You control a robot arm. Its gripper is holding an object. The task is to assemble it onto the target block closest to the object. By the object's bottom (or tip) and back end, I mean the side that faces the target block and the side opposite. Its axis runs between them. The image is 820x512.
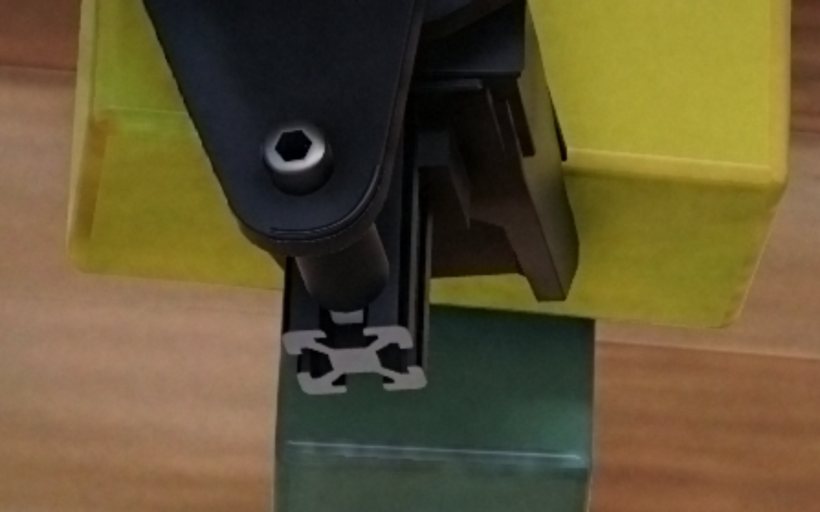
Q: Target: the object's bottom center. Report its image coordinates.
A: (407, 167)
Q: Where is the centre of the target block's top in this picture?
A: (438, 336)
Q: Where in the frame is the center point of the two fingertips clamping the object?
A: (471, 90)
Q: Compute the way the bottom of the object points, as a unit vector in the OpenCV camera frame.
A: [-0.13, 0.42, 0.90]
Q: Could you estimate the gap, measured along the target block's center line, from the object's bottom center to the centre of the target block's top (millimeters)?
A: 6.8 mm
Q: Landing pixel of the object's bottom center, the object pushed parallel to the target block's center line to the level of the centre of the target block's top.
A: (403, 218)
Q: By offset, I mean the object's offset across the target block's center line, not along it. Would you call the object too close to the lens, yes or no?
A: No
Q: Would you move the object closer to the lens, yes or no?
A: Yes
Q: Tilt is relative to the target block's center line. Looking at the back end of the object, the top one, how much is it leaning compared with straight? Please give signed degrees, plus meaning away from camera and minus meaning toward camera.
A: -15°
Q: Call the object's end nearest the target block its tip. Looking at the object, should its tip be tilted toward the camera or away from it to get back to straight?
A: toward
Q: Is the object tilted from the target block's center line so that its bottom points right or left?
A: left
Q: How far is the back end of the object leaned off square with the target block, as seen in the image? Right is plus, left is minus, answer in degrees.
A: 5°
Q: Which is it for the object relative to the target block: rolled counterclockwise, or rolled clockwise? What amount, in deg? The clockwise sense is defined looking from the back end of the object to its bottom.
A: counterclockwise, 1°
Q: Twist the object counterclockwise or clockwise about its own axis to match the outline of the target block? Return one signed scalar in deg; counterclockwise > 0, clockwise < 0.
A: -1
